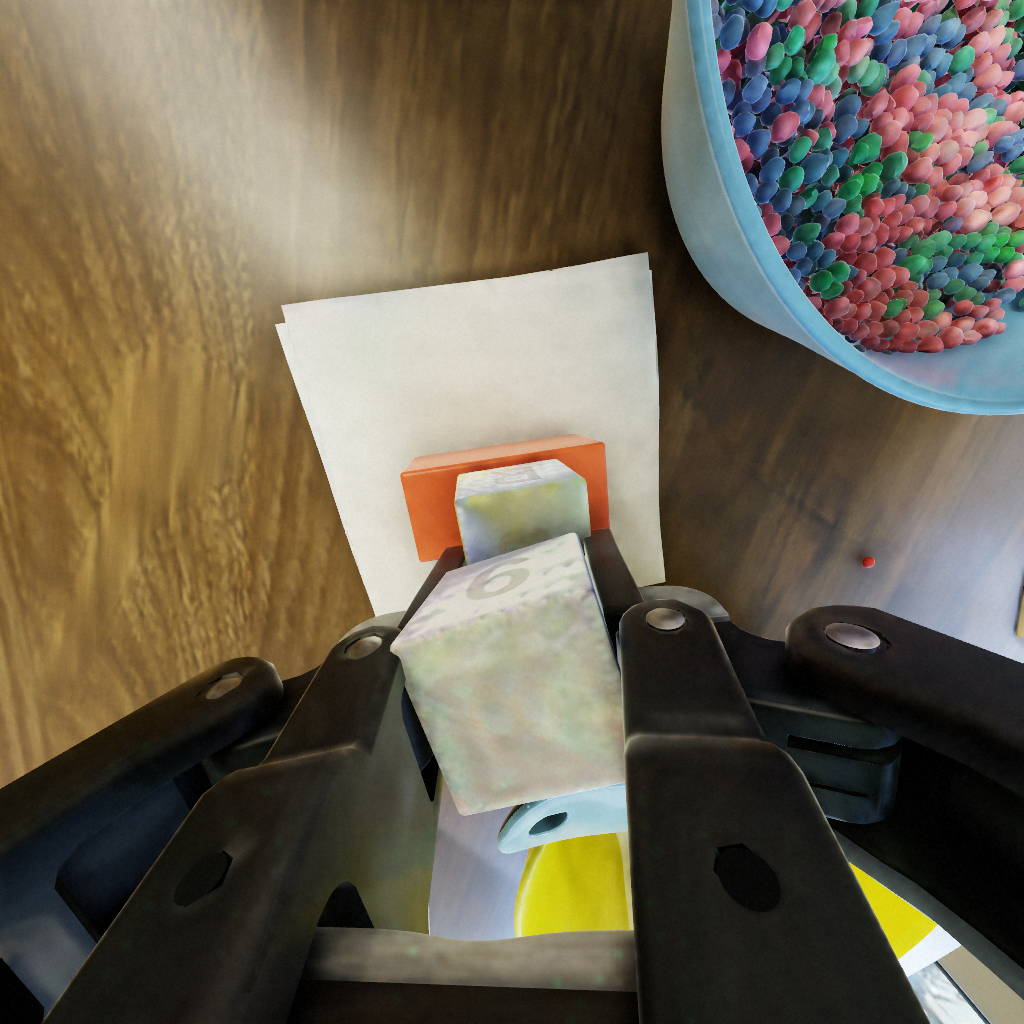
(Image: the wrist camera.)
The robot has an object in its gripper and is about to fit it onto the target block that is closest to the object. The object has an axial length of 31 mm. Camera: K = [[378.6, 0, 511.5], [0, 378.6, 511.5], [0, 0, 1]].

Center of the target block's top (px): (530, 551)
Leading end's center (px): (530, 613)
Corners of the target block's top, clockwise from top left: (453, 500), (587, 477), (597, 595), (476, 619)
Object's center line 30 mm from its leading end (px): (521, 712)
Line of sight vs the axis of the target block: 24°
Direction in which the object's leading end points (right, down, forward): [0.09, -0.20, 0.98]
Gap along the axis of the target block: 8 mm
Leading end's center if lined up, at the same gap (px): (536, 564)
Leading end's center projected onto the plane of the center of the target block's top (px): (525, 596)
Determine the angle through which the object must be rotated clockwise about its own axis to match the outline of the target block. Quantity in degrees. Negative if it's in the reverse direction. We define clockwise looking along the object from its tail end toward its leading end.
+11
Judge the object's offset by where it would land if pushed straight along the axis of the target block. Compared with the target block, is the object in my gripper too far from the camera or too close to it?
It's too far from the camera.
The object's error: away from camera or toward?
Away from the camera.
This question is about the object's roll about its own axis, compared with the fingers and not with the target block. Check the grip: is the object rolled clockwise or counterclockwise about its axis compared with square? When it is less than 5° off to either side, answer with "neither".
Counterclockwise
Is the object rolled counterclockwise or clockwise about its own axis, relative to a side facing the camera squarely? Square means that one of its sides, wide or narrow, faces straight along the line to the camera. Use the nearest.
Counterclockwise
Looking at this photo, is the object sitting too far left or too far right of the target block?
It's sitting too far left.
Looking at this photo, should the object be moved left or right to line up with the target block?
It should be moved right.
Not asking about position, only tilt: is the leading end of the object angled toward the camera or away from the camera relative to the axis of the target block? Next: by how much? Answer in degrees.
Away, 9°
